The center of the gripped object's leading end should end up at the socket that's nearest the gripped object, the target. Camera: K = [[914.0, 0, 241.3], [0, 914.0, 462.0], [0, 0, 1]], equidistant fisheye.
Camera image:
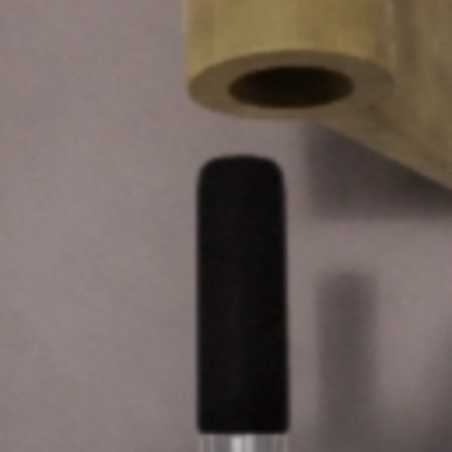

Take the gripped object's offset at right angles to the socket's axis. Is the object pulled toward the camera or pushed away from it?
pulled

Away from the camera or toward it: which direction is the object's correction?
Away from the camera.

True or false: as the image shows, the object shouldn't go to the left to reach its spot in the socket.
True
